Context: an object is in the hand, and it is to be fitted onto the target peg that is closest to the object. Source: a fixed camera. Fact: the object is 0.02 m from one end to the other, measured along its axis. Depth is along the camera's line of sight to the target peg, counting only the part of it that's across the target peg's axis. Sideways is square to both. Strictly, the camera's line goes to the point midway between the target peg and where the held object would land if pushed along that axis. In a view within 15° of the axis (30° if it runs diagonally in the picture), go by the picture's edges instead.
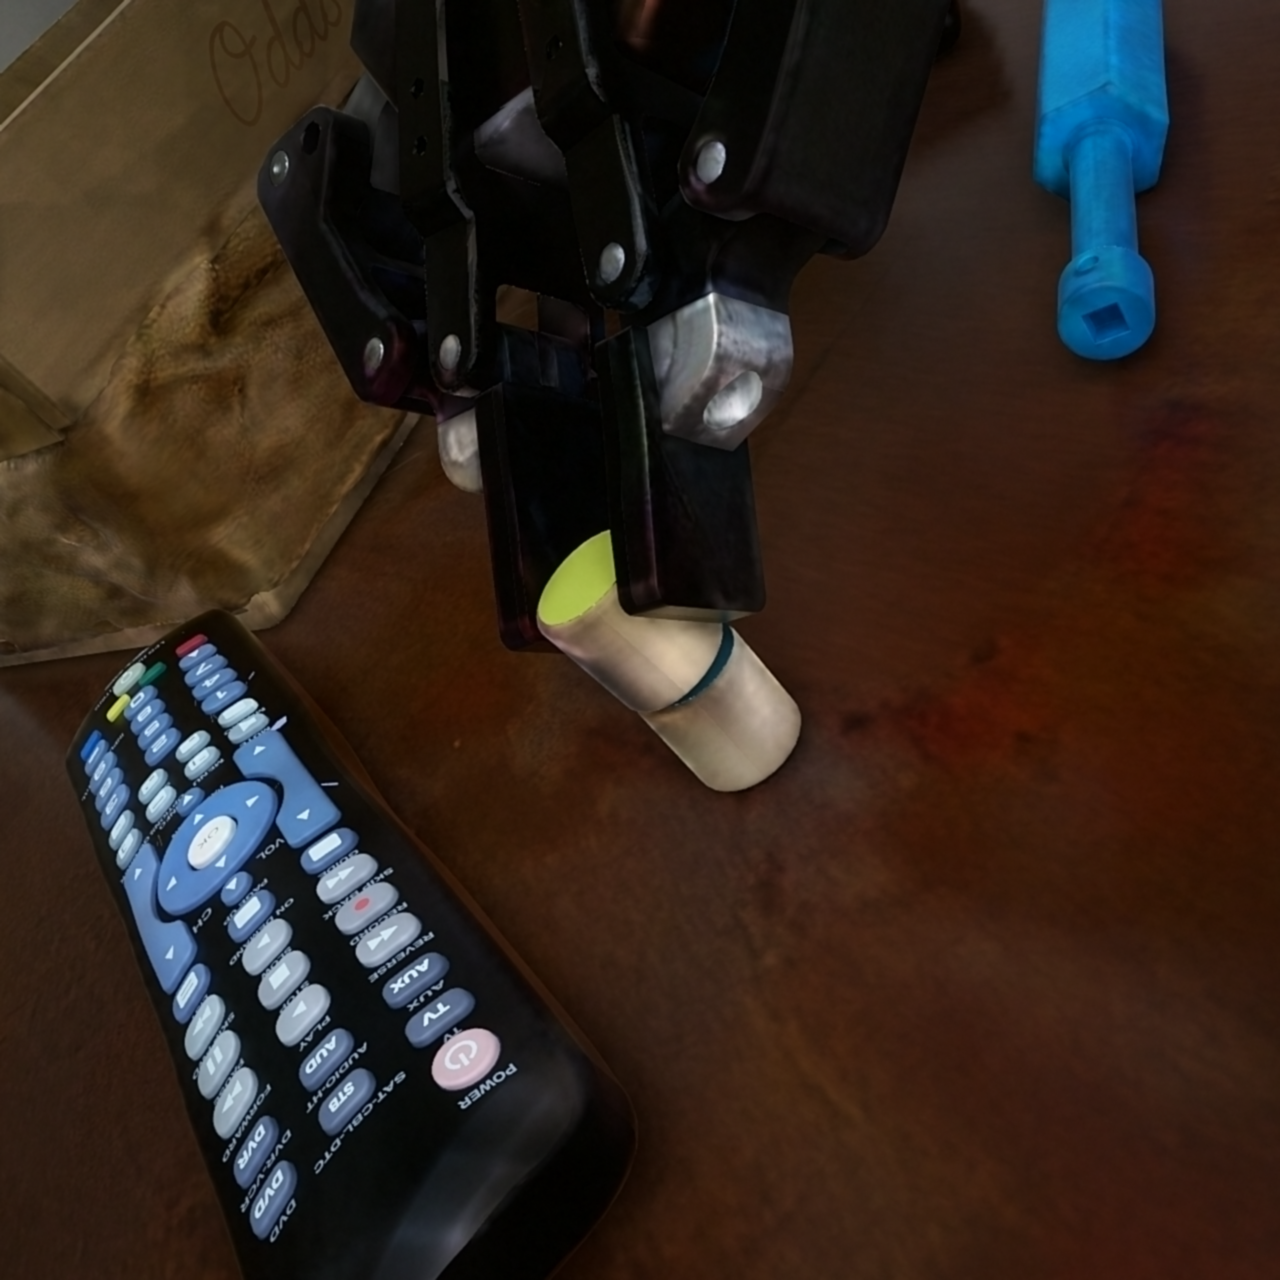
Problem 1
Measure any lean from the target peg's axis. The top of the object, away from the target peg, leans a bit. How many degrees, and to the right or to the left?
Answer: 5° to the left

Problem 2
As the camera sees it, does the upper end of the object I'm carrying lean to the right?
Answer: No

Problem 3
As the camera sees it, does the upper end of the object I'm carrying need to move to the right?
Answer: Yes
